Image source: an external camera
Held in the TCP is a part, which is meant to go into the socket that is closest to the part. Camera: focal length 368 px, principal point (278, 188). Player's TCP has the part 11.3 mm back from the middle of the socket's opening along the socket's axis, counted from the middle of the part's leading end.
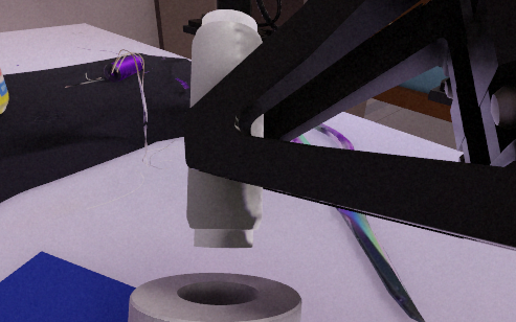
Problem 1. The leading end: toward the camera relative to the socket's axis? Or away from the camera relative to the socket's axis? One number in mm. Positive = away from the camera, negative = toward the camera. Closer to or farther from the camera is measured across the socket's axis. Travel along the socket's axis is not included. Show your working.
Leading end at (223, 246), socket at (219, 292)
Gap along the axis ≈ 11.3 mm
Pushed straight in, it lands at (220, 292)
Its miss has a component of 0.5 px toward the camera
Scale that way ≈ 1.17 px/mm
Offset = 0.5 / 1.17 = 0.4 mm
Answer: -0.4
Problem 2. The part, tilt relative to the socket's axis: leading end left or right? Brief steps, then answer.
Leading end at (223, 246)
50 mm back along its center line: (228, 52)
If it were straight, that would be at (236, 44)
The difference has a component of 7.5 px left
At about 4.0 px/mm, that's 7.5 / 4.0 = 1.9 mm
Its tail end leans asin(1.9 / 50) = 2° that way, so its leading end points right
Answer: Right
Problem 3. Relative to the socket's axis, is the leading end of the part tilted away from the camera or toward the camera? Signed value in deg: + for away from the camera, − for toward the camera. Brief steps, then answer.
Leading end at (223, 246)
50 mm back along its center line: (228, 52)
If it were straight, that would be at (236, 44)
The difference has a component of 7.8 px away from the camera
At about 1.45 px/mm, that's 7.8 / 1.45 = 5.4 mm
Its tail end leans asin(5.4 / 50) = 6° that way, so its leading end points toward the camera
Answer: -6
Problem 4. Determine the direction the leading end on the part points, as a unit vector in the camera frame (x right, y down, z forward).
[-0.01, 0.99, -0.10]
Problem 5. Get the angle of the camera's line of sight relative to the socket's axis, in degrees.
74
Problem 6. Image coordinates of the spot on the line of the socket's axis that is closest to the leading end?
(221, 246)
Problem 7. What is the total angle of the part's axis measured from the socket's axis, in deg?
7
